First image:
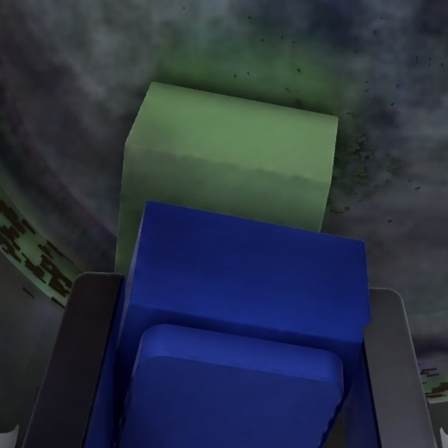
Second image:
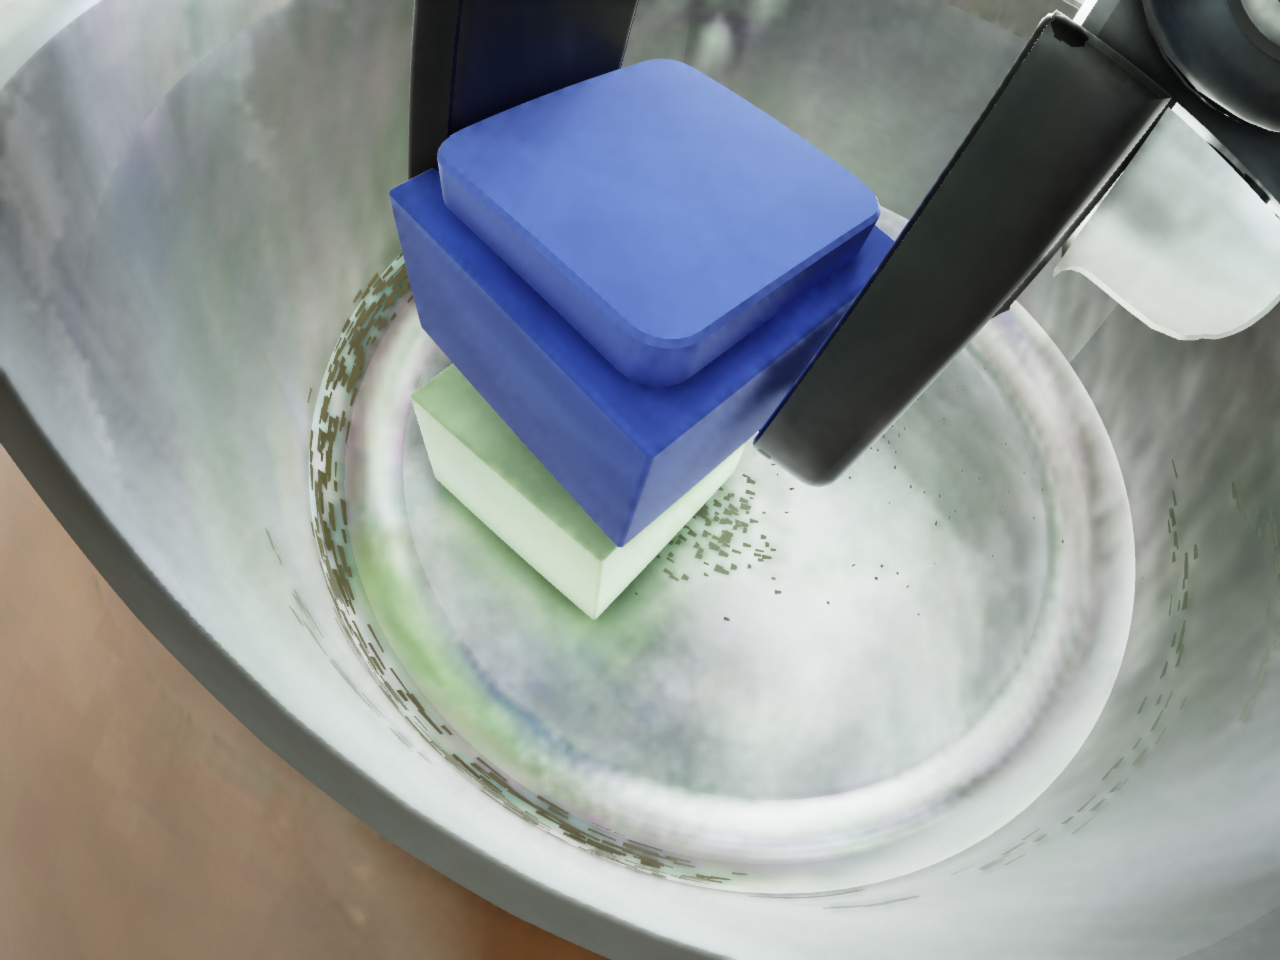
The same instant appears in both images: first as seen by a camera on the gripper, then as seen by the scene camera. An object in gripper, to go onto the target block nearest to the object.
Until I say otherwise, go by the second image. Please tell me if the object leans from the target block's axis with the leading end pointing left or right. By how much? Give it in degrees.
Left, 1 deg

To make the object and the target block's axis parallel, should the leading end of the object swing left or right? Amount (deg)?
Right, 1 deg

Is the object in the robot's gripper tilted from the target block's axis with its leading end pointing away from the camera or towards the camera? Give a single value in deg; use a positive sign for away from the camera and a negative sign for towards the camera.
9

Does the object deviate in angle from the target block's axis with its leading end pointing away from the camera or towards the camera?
Away

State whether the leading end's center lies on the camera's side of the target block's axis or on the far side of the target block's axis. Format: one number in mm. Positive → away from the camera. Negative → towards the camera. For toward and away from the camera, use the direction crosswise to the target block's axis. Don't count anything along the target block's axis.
-2.4

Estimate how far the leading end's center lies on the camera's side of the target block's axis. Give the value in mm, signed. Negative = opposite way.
2.4

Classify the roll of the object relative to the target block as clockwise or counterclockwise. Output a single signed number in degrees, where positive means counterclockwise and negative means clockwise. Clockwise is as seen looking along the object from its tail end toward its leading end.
-6

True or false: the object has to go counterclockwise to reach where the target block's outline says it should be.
True.

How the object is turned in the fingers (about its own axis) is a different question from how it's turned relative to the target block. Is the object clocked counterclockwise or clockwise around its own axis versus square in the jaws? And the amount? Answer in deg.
Clockwise, 10 deg

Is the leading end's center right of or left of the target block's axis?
Right

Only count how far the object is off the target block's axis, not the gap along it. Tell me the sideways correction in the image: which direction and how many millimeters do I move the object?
Left, 3.6 mm
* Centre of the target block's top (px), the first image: (216, 243)
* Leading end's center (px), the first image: (233, 293)
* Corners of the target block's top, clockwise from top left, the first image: (124, 141), (333, 180), (298, 335), (109, 301)
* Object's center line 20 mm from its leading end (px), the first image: (226, 405)
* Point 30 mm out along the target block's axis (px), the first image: (180, 382)
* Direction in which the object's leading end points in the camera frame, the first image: [-0.02, -0.63, 0.78]
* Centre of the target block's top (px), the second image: (592, 389)
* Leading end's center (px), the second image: (630, 342)
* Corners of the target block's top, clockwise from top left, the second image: (406, 391), (587, 271), (771, 392), (601, 562)
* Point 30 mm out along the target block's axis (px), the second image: (614, 166)
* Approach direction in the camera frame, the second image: [-0.12, 0.53, 0.84]
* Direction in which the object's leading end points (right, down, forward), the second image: [-0.12, 0.39, 0.91]
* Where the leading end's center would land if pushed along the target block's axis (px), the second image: (620, 408)
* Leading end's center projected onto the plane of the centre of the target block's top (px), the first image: (243, 247)
